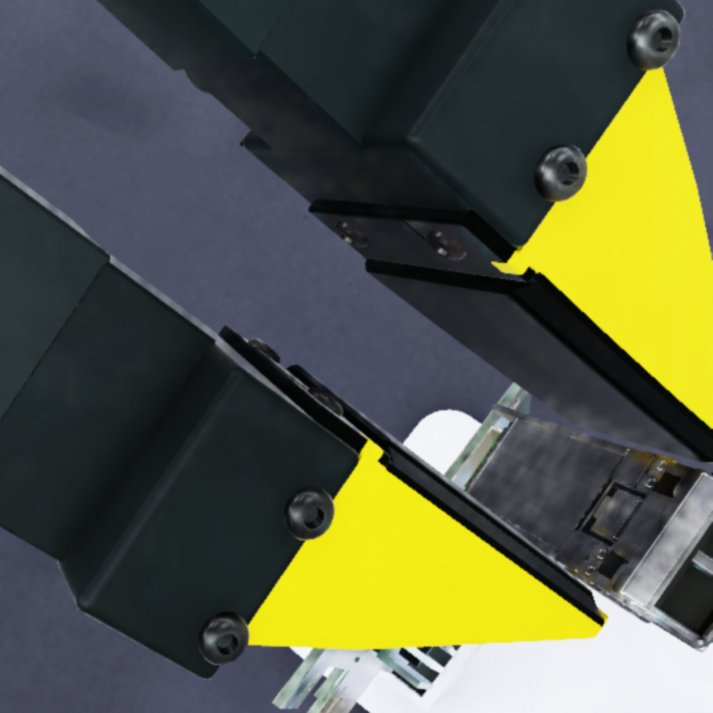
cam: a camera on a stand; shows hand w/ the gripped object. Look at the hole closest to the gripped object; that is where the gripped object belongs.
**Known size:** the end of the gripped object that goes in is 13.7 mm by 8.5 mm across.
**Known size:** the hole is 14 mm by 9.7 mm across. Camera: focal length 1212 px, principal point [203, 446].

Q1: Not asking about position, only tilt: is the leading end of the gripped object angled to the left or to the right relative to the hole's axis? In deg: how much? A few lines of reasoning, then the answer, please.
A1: Leading end at [488, 461]
50 mm back along its center line: [674, 548]
If it were straight, that would be at [485, 360]
The difference has a component of 181.2 px to the right
At about 11.25 px/mm, that's 181.2 / 11.25 = 16.1 mm
Its back end leans asin(16.1 / 50) = 19° that way, so its leading end points to the left
Final answer: left, 19°
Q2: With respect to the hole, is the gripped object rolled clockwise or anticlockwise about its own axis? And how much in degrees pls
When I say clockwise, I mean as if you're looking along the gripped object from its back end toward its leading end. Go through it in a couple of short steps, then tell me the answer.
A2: Across its leading end, its midline runs from [459, 503] to [517, 417]
Matched to the hole, that would run from [457, 502] to [520, 419]
So it's rolled about 4° anticlockwise
Final answer: anticlockwise, 4°
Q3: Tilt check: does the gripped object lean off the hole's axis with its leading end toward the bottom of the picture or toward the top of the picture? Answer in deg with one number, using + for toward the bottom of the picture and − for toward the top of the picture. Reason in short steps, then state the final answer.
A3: Leading end at [488, 461]
50 mm back along its center line: [674, 548]
If it were straight, that would be at [485, 360]
The difference has a component of 184.3 px toward the bottom of the picture
At about 10.59 px/mm, that's 184.3 / 10.59 = 17.4 mm
Its back end leans asin(17.4 / 50) = 20° that way, so its leading end points toward the top of the picture
Final answer: -20
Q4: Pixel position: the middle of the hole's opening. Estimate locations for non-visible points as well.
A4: [491, 484]
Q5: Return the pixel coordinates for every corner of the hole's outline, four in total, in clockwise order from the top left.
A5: [492, 427], [547, 465], [490, 542], [435, 503]
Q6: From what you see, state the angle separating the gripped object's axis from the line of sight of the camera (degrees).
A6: 22°
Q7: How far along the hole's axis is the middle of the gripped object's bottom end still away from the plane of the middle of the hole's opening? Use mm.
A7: Unclear when looking along the axis: probably 12 to 32 mm. A look from the side would help.
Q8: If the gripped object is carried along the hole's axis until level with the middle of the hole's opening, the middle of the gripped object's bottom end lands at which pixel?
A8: [489, 484]
